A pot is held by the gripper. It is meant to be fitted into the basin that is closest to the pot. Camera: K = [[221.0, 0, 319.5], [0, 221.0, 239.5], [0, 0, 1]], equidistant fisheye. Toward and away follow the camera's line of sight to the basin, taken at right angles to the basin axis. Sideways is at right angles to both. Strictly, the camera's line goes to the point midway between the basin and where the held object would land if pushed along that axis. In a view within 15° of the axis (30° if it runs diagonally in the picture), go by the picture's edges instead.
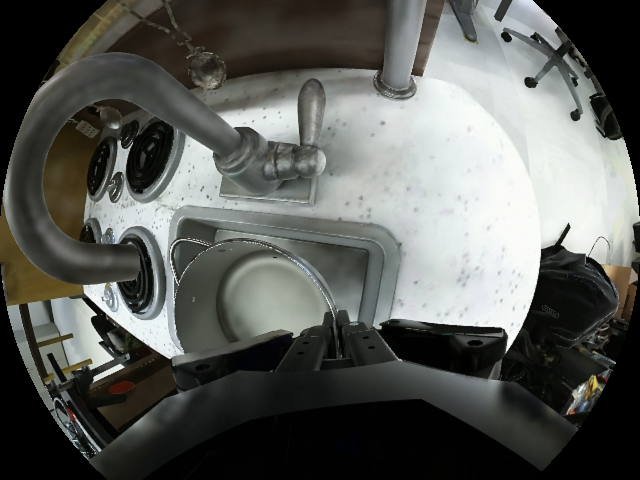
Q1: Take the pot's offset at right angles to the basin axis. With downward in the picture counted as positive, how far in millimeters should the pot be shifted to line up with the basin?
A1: -14 mm

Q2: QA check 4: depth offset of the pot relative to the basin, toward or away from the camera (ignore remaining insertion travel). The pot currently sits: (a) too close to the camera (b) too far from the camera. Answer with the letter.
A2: a

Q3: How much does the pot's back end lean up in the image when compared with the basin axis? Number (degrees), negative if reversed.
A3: 0

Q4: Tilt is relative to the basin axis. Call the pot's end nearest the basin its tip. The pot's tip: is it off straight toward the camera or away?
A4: Away, by 4°.

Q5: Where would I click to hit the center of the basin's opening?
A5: (253, 307)

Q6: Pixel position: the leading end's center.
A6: (272, 312)

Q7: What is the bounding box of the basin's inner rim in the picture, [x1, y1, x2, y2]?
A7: [176, 215, 386, 396]

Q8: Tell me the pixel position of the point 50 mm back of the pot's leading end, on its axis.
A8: (250, 330)

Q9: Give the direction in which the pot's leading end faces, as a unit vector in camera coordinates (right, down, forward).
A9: [0.13, 0.04, 0.99]

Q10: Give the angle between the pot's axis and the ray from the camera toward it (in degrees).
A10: 25°

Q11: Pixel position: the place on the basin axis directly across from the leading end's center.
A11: (251, 309)

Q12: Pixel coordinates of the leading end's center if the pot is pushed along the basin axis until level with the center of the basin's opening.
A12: (274, 310)

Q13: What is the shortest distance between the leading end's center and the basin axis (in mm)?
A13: 23 mm
